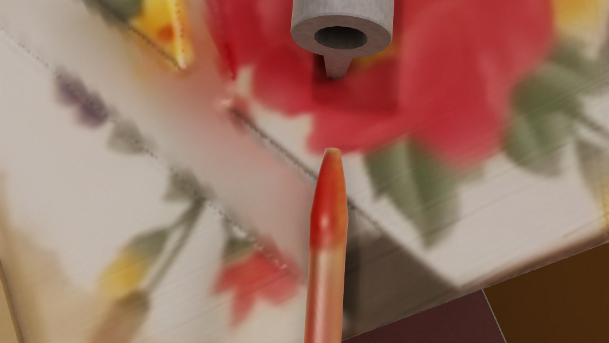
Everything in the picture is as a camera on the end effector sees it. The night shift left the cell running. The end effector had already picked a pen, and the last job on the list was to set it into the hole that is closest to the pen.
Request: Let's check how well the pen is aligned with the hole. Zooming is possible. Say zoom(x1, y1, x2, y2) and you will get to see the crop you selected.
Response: zoom(230, 0, 540, 310)
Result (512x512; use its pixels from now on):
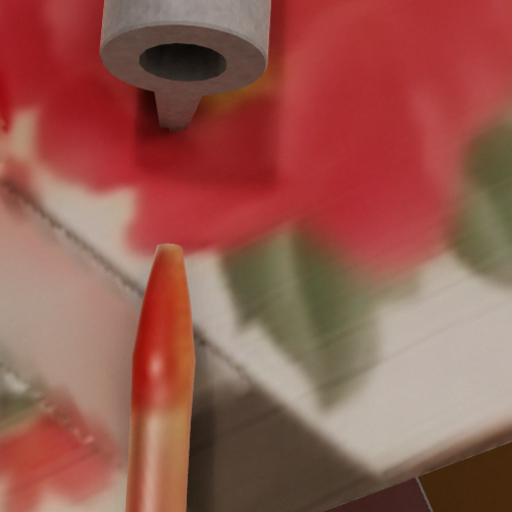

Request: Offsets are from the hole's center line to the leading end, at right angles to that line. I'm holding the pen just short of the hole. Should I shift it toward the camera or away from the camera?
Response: I should shift it toward the camera.

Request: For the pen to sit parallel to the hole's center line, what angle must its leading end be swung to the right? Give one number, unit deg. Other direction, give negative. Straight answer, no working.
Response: 1

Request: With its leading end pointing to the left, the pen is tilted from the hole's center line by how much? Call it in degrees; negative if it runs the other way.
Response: 1

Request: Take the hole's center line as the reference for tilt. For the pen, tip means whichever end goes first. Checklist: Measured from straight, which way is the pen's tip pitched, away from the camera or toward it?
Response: The tip is pitched 2° away from the camera.

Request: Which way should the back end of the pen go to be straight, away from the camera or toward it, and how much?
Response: Away from the camera, 2 degrees.
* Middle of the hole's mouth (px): (182, 63)
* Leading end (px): (169, 247)
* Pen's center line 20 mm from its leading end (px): (163, 361)
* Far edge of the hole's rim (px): (181, 81)
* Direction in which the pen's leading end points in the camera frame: [0.06, -0.97, 0.23]

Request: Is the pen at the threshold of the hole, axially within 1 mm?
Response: No
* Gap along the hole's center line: 0.033 m
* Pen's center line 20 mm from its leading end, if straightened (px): (160, 362)
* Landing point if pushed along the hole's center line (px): (182, 69)
